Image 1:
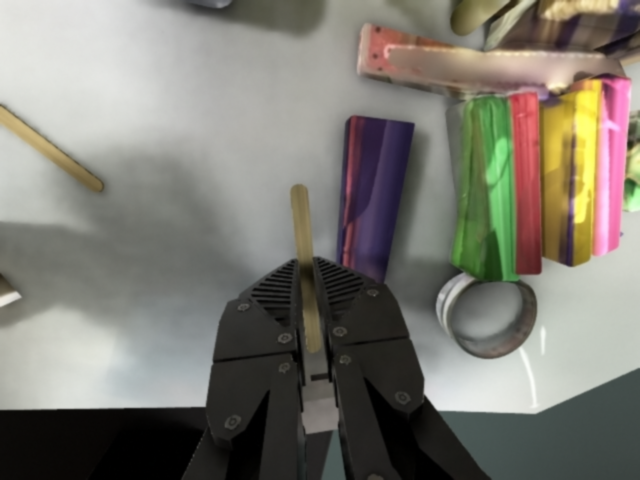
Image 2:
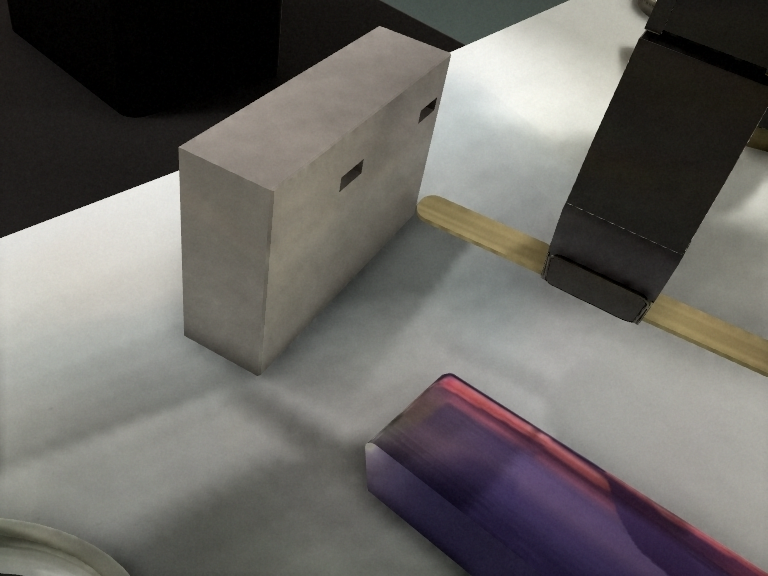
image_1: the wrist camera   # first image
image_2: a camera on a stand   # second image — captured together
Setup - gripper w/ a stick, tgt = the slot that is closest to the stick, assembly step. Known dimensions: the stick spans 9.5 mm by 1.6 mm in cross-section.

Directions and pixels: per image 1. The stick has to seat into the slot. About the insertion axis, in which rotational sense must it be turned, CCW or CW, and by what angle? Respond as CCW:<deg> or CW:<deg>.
CW:14

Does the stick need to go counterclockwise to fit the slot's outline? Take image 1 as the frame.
No

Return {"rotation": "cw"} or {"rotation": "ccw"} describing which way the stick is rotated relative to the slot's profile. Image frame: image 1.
{"rotation": "ccw"}

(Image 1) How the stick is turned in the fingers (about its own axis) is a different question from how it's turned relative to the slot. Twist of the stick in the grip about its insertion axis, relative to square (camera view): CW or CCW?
CCW

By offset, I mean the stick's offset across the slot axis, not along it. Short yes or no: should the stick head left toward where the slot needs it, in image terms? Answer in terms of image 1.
No
